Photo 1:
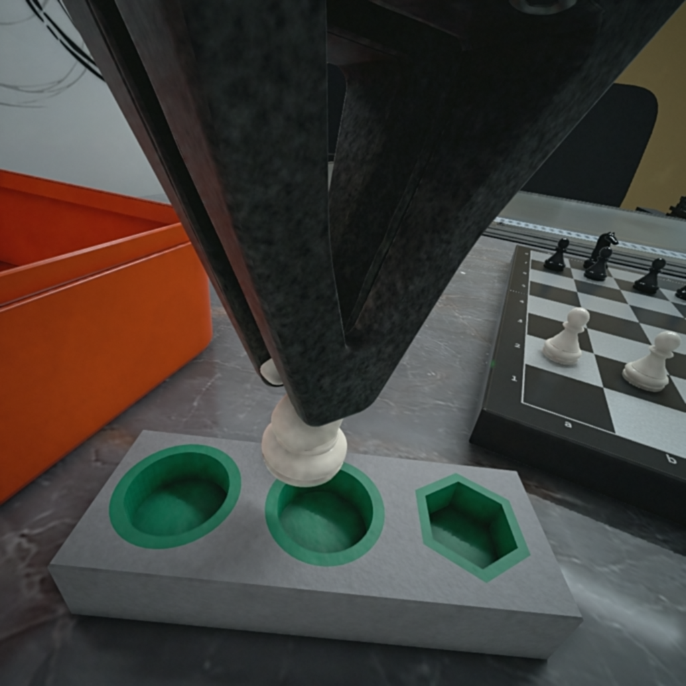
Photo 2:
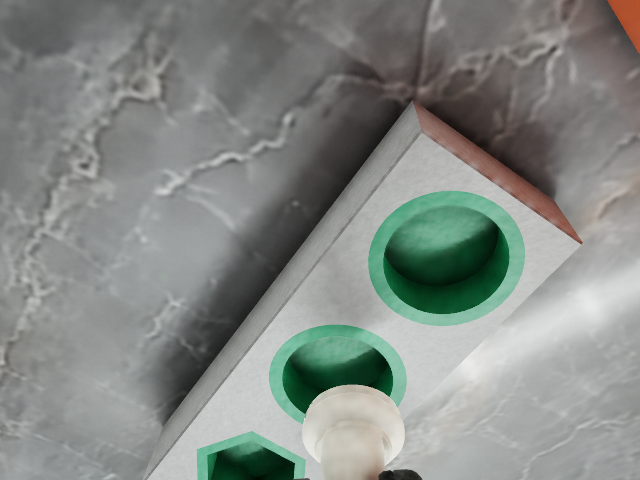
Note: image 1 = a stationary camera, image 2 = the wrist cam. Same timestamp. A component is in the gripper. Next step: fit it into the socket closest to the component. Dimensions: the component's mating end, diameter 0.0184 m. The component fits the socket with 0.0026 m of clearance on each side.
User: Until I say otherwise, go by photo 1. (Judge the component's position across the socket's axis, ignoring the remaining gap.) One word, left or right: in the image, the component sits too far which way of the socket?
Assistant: left

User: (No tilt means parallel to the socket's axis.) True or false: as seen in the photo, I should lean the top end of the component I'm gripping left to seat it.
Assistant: True

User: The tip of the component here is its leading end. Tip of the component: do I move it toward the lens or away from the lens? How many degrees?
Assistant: Away from the lens, 3°

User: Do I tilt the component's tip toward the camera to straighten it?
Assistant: No.
